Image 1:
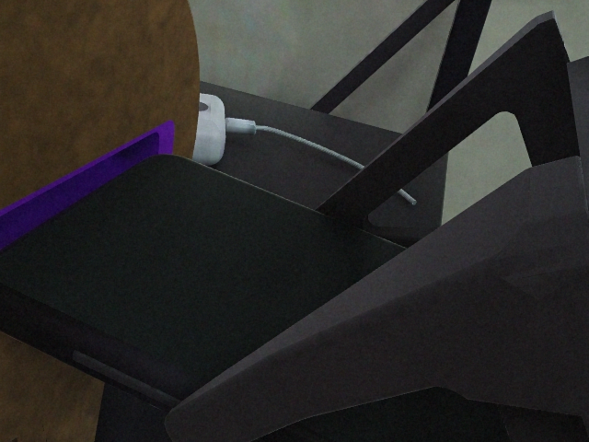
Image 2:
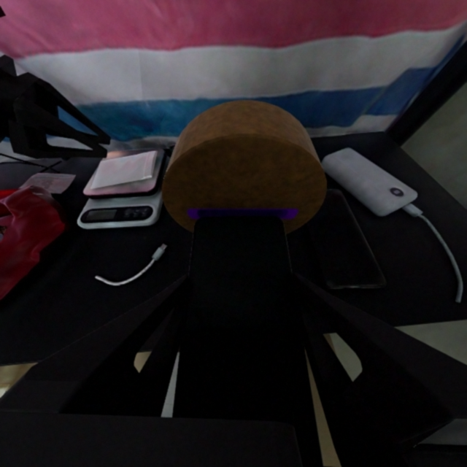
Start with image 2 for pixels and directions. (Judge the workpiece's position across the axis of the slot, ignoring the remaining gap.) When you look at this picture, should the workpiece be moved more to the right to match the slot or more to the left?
right

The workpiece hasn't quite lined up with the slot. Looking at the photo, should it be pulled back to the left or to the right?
It should be pulled back to the right.

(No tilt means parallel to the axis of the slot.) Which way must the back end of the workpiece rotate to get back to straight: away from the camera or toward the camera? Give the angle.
Toward the camera, 5°
